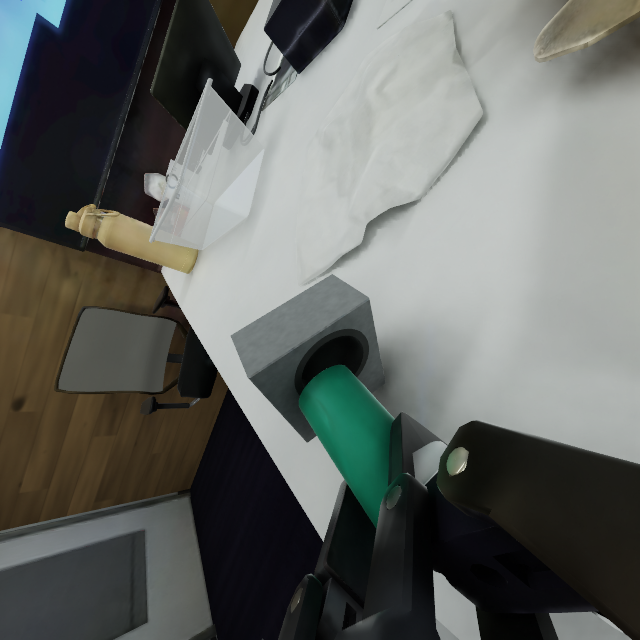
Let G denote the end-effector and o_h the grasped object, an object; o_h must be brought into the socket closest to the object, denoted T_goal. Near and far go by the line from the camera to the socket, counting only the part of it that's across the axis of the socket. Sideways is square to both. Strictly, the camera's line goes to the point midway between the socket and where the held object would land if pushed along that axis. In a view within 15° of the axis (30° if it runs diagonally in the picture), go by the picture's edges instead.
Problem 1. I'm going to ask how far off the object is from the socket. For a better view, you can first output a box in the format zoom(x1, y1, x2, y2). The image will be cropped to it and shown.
zoom(210, 310, 410, 510)
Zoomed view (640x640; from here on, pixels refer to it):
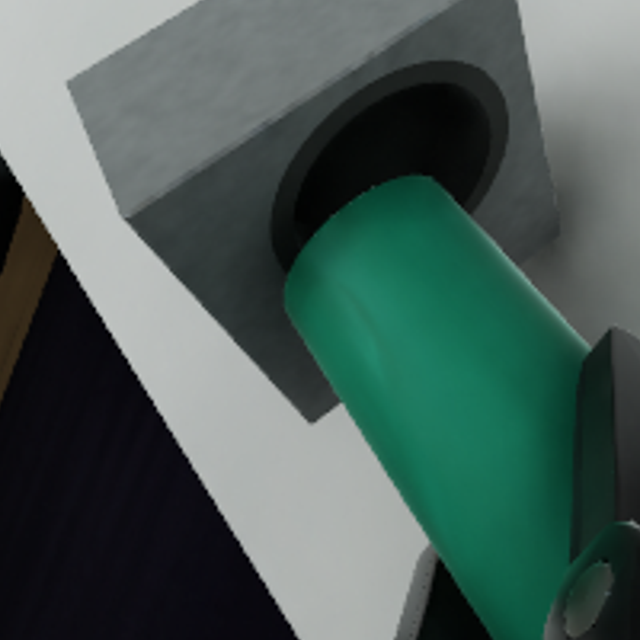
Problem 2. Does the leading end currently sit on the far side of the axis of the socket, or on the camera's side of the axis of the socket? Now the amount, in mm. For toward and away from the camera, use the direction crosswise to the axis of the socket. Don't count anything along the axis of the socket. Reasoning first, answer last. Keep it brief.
Leading end at x=366, y=248, socket at x=398, y=183
Gap along the axis ≈ 2.3 mm
Pushed straight in, it lands at x=359, y=237
Its miss has a component of 16.6 px away from the camera
Scale that way ≈ 3.74 px/mm
Offset = 16.6 / 3.74 = 4.4 mm
Answer: Far side, 4.4 mm
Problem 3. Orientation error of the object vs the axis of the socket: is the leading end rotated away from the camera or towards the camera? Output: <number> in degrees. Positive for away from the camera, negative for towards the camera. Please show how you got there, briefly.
Leading end at x=366, y=248
30 mm back along its center line: x=495, y=416
If it were straight, that would be at x=486, y=411
The difference has a component of 11.9 px away from the camera
At about 2.95 px/mm, that's 11.9 / 2.95 = 4.0 mm
Its tail end leans asin(4.0 / 30) = 8° that way, so its leading end points towards the camera
Answer: -8
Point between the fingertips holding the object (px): x=587, y=496
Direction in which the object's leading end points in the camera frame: [-0.55, -0.55, 0.62]
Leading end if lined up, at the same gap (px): x=407, y=192
